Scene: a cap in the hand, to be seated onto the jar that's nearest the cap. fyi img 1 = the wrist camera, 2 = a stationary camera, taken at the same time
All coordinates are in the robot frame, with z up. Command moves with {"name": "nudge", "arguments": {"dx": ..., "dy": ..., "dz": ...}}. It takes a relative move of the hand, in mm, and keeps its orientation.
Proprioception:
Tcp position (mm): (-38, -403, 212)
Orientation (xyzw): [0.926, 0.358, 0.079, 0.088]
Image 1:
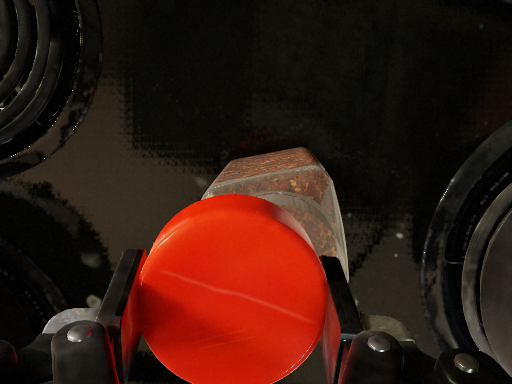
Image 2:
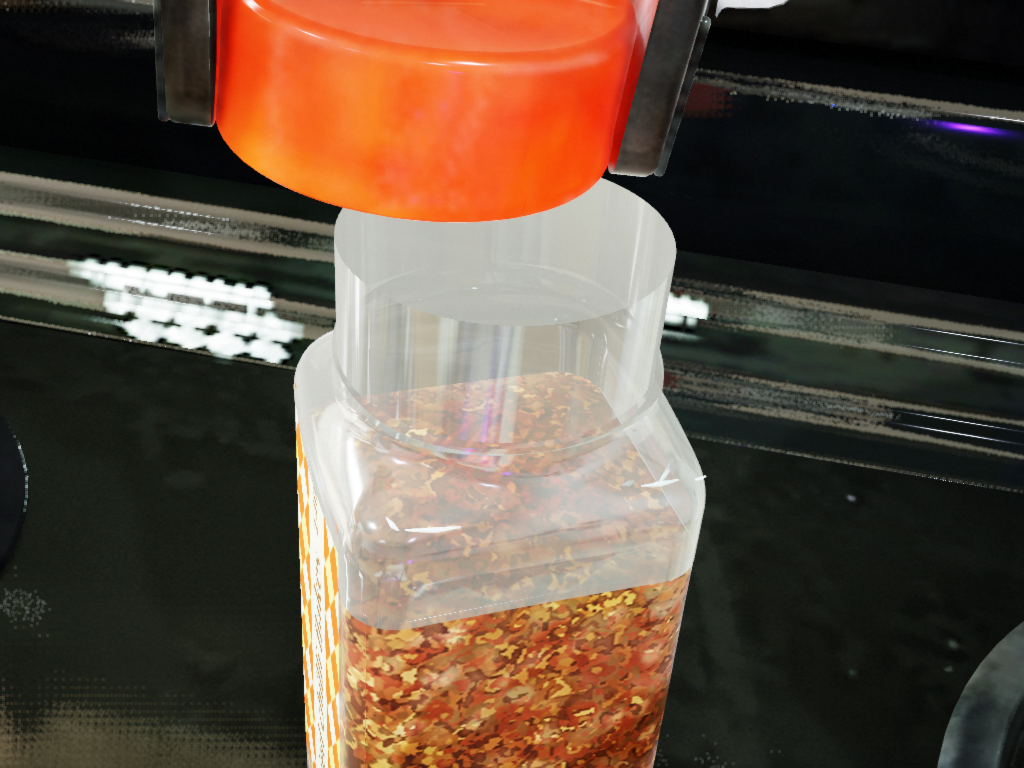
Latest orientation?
[0.926, 0.358, 0.079, 0.088]
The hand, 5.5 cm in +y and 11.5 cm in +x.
{"name": "nudge", "arguments": {"dx": 115, "dy": 55, "dz": 0}}
